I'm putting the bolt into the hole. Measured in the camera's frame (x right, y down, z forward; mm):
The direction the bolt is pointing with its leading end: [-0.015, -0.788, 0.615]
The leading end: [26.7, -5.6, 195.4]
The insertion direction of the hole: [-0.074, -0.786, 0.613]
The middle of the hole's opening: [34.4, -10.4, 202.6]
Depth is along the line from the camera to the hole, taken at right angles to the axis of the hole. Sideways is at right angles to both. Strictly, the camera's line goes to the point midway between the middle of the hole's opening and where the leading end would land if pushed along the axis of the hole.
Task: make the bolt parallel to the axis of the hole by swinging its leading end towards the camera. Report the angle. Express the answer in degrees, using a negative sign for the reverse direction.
1
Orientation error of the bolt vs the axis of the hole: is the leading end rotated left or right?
right
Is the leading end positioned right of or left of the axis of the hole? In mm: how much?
left, 7 mm
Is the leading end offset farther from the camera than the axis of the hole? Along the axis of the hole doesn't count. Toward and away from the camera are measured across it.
no
